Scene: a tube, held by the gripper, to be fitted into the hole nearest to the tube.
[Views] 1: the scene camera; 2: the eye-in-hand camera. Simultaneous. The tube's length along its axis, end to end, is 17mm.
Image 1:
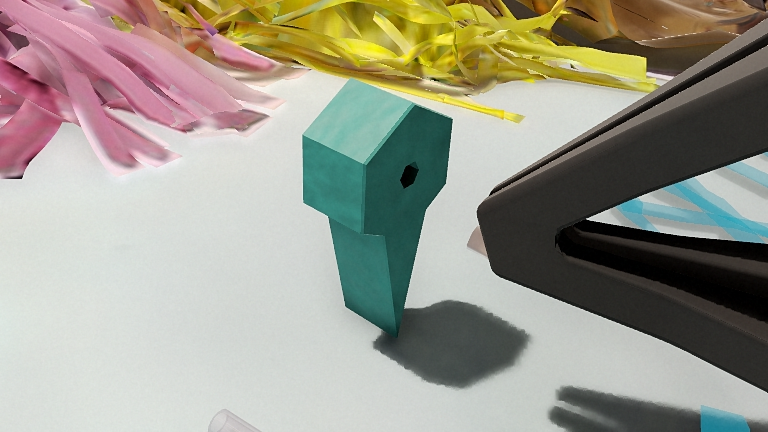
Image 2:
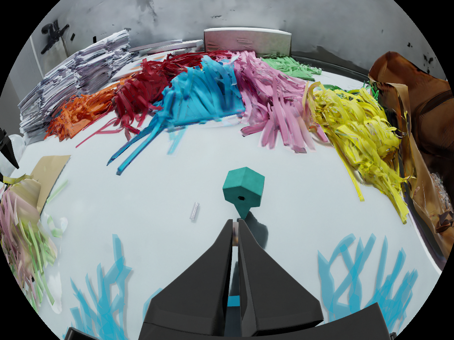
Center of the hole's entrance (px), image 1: [409, 175]
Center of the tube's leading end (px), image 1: [471, 237]
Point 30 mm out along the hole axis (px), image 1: [540, 236]
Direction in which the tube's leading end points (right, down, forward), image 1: [-0.86, -0.44, 0.25]
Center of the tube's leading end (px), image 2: [235, 222]
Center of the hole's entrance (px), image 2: [241, 198]
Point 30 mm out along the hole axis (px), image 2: [229, 237]
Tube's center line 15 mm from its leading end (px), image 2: [235, 243]
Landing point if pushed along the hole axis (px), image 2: [241, 202]
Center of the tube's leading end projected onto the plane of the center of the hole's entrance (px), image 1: [406, 204]
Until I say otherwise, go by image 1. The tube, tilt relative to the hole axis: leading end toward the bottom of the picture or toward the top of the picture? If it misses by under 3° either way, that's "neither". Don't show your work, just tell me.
neither
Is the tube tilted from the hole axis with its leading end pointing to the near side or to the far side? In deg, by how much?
Near side, 17°
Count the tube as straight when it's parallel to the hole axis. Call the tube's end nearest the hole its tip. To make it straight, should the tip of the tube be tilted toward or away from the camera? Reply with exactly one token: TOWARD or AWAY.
AWAY
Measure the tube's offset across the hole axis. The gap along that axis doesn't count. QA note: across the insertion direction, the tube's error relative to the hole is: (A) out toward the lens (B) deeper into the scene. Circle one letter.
B
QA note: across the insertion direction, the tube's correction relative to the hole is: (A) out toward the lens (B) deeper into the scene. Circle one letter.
A
